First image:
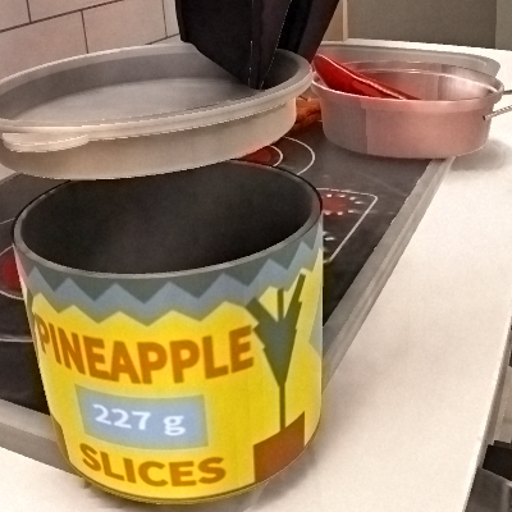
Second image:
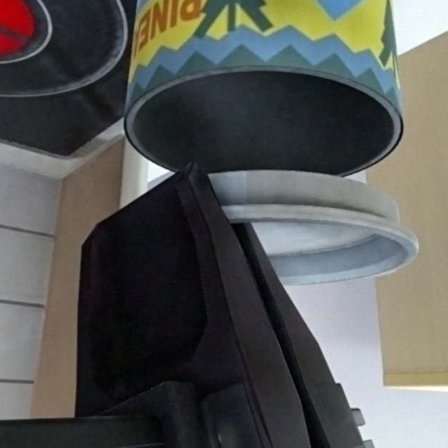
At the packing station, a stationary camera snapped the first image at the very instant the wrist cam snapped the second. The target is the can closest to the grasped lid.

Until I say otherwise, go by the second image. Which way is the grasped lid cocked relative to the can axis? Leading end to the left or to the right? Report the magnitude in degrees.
left, 1 degree

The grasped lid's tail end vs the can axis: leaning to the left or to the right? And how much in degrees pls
right, 1 degree

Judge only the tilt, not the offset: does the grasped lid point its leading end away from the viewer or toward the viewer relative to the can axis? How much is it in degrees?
toward, 1 degree

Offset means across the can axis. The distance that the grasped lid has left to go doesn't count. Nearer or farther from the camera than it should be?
farther

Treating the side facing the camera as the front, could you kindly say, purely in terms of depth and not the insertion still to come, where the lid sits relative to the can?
Behind it
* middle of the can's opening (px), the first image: (165, 206)
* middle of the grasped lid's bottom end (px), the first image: (143, 124)
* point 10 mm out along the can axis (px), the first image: (160, 159)
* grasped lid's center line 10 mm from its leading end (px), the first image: (137, 74)
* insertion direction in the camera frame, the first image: [0.06, 0.87, 0.48]
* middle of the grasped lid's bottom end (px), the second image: (264, 216)
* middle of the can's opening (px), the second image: (262, 139)
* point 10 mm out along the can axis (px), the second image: (261, 179)
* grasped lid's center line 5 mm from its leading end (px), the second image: (264, 238)
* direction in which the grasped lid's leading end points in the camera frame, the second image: [0.01, -0.93, 0.36]
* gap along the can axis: 18 mm
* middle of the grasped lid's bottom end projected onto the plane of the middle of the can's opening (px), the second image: (265, 144)
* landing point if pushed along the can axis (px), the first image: (152, 209)

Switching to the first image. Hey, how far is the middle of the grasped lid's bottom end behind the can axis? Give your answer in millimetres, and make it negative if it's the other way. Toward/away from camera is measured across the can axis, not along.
-1

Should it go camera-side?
No.
